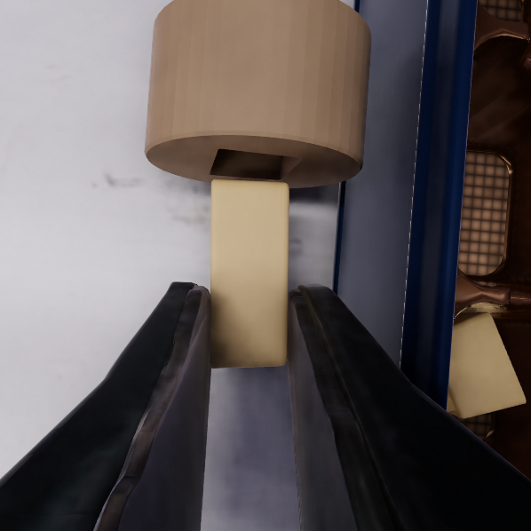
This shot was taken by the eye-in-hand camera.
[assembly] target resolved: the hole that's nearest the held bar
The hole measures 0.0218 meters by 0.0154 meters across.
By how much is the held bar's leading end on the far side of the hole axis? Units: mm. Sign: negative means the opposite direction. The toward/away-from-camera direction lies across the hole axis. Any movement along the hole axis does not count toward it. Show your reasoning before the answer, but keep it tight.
Leading end at (251, 186), hole at (252, 166)
Gap along the axis ≈ 3.0 mm
Pushed straight in, it lands at (252, 171)
Its miss has a component of 4.6 px farther from the camera
Scale that way ≈ 1.17 px/mm
Offset = 4.6 / 1.17 = 3.9 mm
Final answer: 3.9

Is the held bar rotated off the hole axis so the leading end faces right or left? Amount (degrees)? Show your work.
Leading end at (251, 186)
30 mm back along its center line: (250, 333)
If it were straight, that would be at (240, 333)
The difference has a component of 9.9 px right
At about 4.9 px/mm, that's 9.9 / 4.9 = 2.0 mm
Its rear end leans asin(2.0 / 30) = 4° that way, so its leading end points left
Final answer: left, 4°

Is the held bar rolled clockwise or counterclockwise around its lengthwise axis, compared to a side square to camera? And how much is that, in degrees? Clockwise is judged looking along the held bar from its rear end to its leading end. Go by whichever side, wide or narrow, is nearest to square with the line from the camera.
counterclockwise, 1°

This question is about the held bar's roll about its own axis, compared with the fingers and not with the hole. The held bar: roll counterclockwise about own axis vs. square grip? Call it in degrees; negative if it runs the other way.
3

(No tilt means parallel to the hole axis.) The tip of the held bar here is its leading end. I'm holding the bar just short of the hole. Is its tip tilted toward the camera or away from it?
Toward the camera.

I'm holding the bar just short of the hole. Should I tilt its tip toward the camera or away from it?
Away from the camera.

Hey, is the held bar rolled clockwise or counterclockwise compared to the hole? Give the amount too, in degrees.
counterclockwise, 10°

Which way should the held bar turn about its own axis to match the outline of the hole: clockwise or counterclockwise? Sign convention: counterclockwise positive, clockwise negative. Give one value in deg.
-10
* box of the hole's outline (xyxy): [209, 148, 302, 179]
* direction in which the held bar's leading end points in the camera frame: [0.00, -1.00, -0.03]
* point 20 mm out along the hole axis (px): (245, 268)
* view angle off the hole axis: 77°
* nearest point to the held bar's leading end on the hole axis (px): (251, 182)
